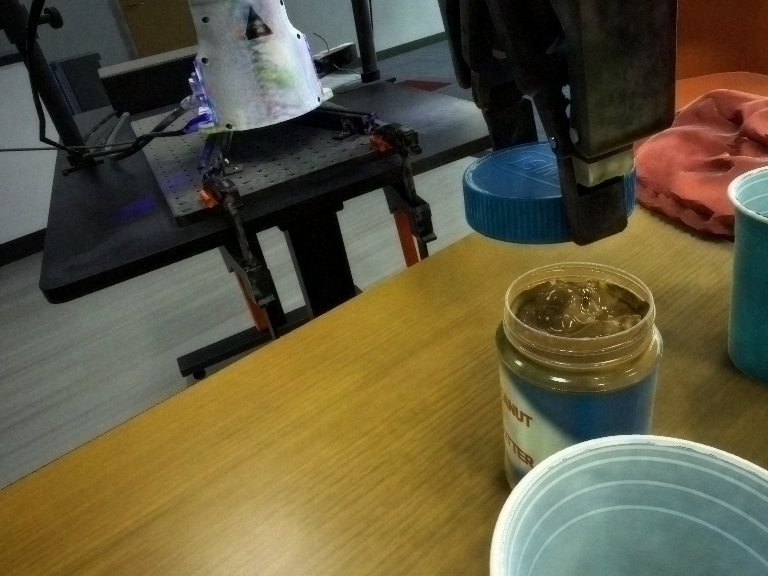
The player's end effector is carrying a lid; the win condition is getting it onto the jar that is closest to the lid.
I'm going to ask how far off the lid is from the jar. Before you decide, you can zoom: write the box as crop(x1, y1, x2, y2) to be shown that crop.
crop(390, 10, 760, 380)
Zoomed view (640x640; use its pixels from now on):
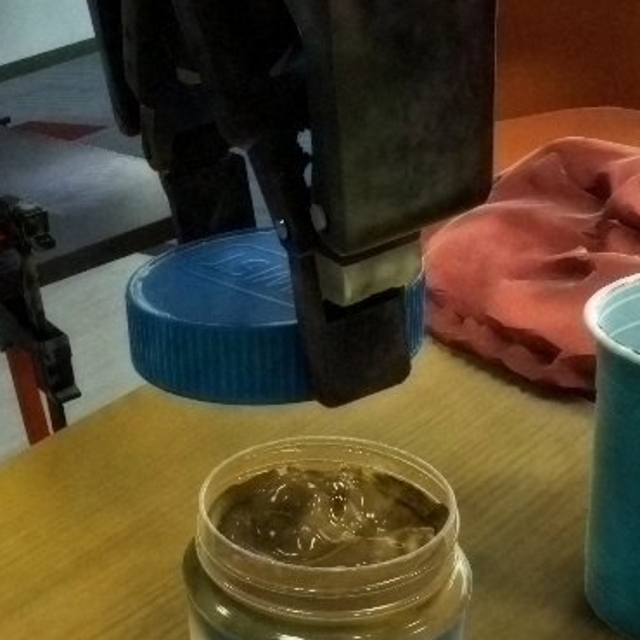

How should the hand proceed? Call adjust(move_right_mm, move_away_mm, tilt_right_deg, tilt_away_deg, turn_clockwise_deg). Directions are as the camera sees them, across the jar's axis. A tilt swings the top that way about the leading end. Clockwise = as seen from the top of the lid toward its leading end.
adjust(13.1, -16.2, 1, 0, 0)
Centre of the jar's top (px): [322, 496]
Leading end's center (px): [270, 341]
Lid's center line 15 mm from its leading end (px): [268, 286]
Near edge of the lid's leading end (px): [266, 406]
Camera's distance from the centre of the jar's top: 26.1 cm
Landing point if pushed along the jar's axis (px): [271, 463]
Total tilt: 1°
